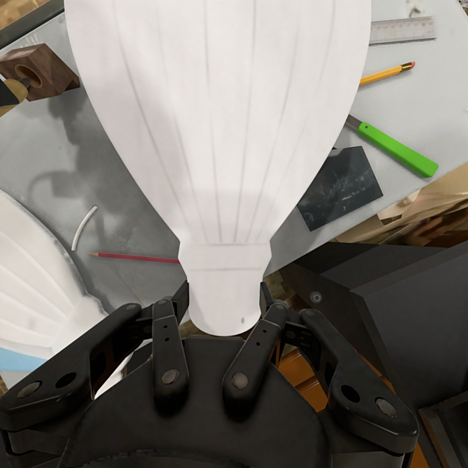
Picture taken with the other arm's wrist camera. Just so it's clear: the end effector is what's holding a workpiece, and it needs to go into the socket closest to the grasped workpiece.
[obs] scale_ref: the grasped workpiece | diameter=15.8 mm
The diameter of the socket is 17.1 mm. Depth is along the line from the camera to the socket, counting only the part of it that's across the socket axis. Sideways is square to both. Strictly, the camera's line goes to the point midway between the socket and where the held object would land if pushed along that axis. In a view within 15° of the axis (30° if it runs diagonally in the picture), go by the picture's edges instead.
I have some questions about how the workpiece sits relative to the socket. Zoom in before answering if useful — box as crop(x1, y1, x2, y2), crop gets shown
crop(0, 20, 100, 120)
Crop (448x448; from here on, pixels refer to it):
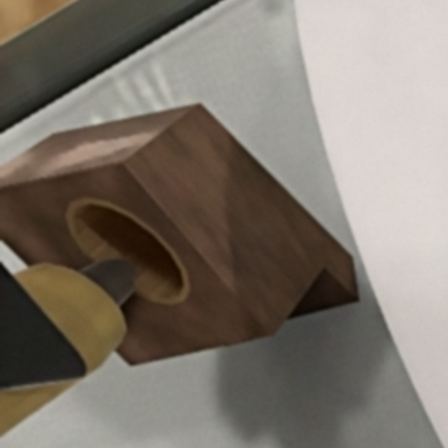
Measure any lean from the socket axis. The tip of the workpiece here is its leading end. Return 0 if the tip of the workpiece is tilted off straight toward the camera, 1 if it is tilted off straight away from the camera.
0
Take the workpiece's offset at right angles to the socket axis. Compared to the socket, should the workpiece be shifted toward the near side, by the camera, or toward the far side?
Toward the near side, 2.8 mm.
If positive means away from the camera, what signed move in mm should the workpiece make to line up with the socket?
-2.8 mm
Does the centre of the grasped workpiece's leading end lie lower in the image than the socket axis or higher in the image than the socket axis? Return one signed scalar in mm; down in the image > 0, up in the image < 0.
1.1
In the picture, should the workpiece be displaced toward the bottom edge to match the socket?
No
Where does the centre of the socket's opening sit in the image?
(130, 253)
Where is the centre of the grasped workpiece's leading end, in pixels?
(128, 267)
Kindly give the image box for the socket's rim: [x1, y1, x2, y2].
[72, 203, 184, 299]
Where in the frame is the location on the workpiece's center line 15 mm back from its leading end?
(93, 293)
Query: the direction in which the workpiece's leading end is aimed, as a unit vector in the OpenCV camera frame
[-0.07, -0.88, 0.47]
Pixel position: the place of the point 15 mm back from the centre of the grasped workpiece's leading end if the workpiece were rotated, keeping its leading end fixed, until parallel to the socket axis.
(101, 292)
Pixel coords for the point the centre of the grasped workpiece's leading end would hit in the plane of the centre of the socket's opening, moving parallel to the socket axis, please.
(130, 265)
